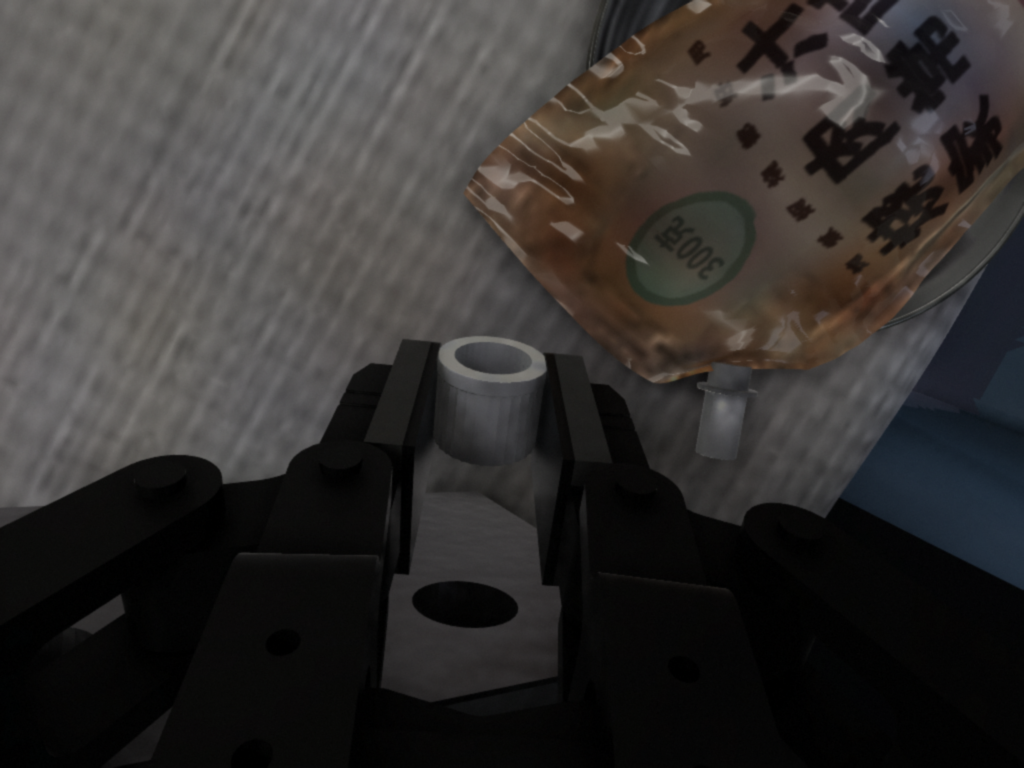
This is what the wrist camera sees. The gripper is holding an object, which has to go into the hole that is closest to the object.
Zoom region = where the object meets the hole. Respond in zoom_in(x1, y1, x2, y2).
zoom_in(240, 280, 650, 690)
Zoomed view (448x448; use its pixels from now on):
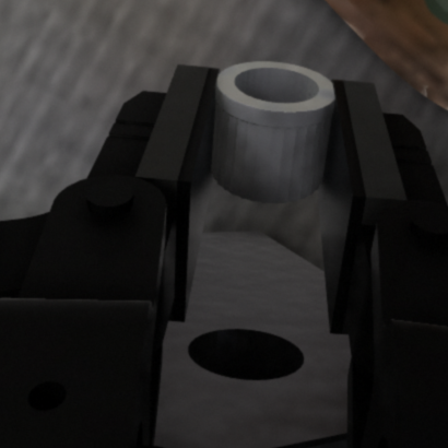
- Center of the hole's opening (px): (246, 352)
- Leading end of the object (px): (266, 174)
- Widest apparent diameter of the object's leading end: 112 px
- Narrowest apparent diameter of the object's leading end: 58 px
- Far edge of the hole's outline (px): (249, 329)
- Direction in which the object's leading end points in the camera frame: [-0.11, 0.89, 0.44]
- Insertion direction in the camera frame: [-0.11, 0.99, 0.10]
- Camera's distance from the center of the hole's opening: 13.1 cm
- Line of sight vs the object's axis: 59°
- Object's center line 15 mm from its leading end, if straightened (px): (276, 85)
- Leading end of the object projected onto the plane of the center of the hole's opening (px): (246, 352)
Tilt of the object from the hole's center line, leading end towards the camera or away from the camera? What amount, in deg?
Away, 20°
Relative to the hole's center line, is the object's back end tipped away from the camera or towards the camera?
Towards
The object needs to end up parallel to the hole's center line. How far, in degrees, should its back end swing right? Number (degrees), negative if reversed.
0
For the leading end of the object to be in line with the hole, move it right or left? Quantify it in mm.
Left, 0.1 mm
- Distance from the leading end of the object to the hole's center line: 0.1 mm
